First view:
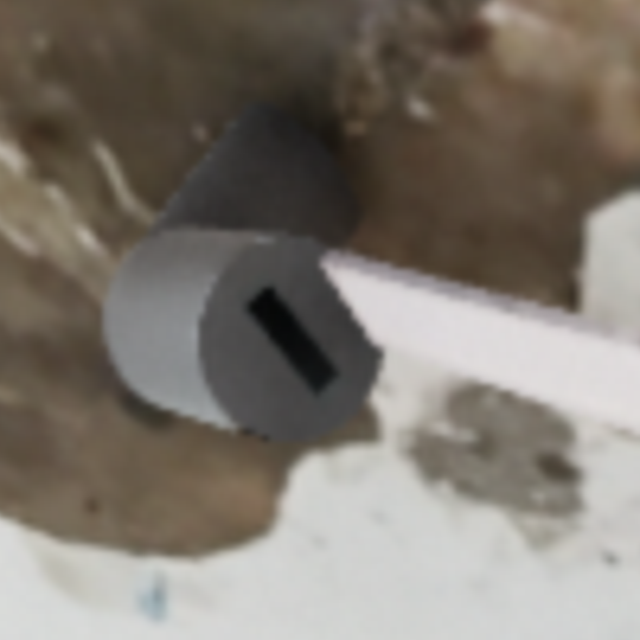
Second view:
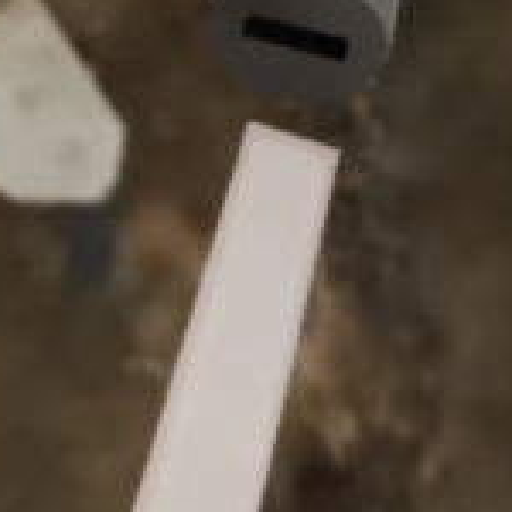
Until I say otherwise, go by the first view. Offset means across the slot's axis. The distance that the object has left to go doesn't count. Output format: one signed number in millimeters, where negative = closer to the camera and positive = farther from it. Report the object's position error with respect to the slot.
2.0

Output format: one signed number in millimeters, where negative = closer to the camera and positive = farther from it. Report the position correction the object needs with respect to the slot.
-2.0

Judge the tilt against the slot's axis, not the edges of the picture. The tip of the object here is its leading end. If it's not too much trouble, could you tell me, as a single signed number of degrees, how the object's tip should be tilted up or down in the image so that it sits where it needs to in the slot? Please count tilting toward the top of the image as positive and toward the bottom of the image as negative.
-4°

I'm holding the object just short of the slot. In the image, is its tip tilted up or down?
Up

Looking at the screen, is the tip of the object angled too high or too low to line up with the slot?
Too high

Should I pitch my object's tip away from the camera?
No.

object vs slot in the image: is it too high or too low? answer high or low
high

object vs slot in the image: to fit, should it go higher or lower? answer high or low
low

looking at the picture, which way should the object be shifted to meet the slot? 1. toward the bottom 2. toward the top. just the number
1
